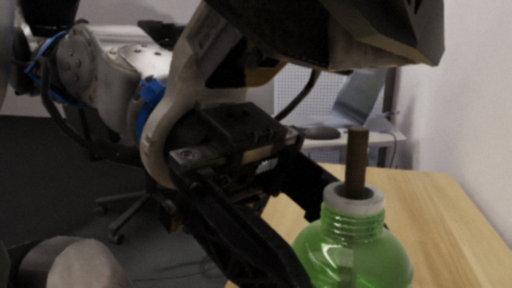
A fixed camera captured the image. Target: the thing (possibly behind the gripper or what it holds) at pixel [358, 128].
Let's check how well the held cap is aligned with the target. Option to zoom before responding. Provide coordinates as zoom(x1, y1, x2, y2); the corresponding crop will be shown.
zoom(310, 10, 460, 160)
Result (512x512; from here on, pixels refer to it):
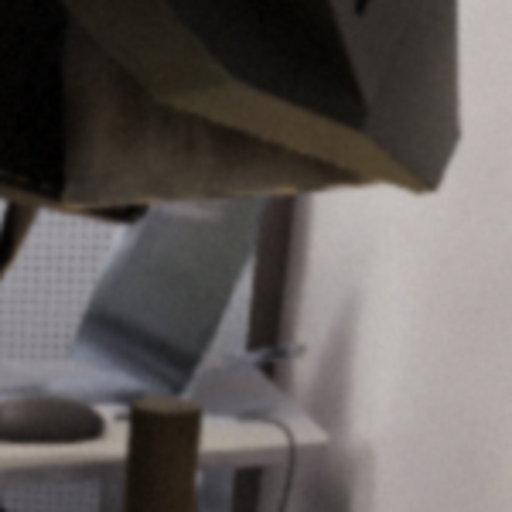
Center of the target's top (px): (165, 404)
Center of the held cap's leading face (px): (219, 197)
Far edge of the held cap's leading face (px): (218, 199)
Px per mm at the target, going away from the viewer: 2.4
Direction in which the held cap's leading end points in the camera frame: [0.07, 0.98, 0.18]
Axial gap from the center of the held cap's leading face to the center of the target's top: 20.4 mm
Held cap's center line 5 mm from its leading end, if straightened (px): (224, 140)
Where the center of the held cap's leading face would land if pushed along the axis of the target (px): (200, 413)
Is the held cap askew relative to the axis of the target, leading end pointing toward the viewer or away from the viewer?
Toward
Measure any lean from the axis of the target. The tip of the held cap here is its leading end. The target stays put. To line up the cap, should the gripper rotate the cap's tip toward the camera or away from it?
Rotate the tip 4.8° away from the camera.
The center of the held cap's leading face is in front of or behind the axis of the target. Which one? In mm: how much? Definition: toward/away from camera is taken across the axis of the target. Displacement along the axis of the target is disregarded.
3.0 mm in front
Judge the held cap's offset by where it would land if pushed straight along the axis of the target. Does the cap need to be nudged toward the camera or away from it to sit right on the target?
Away from it
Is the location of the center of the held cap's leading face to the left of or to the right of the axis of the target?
Right
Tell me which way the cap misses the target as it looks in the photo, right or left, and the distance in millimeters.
Right, 3.3 millimeters
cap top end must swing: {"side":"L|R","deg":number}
{"side":"R","deg":5.2}
